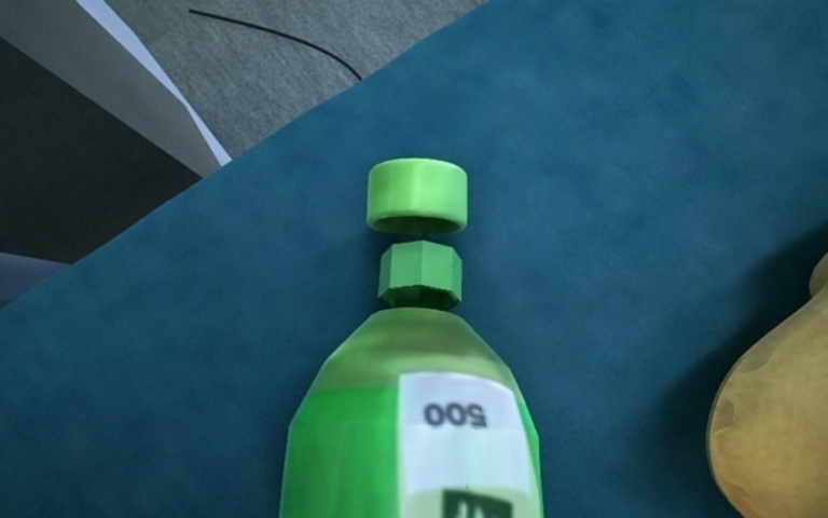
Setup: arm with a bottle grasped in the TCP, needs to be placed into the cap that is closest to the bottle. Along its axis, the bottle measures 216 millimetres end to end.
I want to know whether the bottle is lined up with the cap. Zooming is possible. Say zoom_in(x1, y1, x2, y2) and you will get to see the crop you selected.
zoom_in(150, 88, 580, 518)
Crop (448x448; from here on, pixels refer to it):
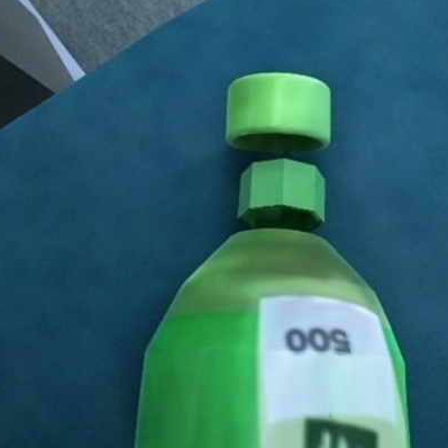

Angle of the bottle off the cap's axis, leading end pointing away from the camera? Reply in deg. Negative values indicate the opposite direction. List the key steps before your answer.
If it were straight, the bottle would be seen about 82° from end-on
It's seen about 65° from end-on
Its rear end leans 82 - 65 = 17° closer to the camera, so its leading end points farther from the camera
Final answer: 17

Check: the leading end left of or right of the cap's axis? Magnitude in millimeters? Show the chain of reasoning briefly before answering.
Leading end at [282, 177], cap at [277, 143]
Gap along the axis ≈ 8.8 mm
Pushed straight in, it lands at [283, 149]
Its miss has a component of 6.2 px right
Scale that way ≈ 3.3 px/mm
Offset = 6.2 / 3.3 = 1.9 mm
Final answer: 1.9 mm right

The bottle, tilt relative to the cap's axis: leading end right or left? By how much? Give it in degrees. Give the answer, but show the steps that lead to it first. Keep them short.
Leading end at [282, 177]
50 mm back along its center line: [274, 347]
If it were straight, that would be at [277, 345]
The difference has a component of 2.4 px left
At about 3.57 px/mm, that's 2.4 / 3.57 = 0.7 mm
Its rear end leans asin(0.7 / 50) = 1° that way, so its leading end points right
Final answer: 1° right

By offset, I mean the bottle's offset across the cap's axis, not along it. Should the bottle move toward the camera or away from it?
toward

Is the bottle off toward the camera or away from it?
away
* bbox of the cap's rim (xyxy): [231, 132, 324, 152]
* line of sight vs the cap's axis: 78°
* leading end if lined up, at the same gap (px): [276, 172]
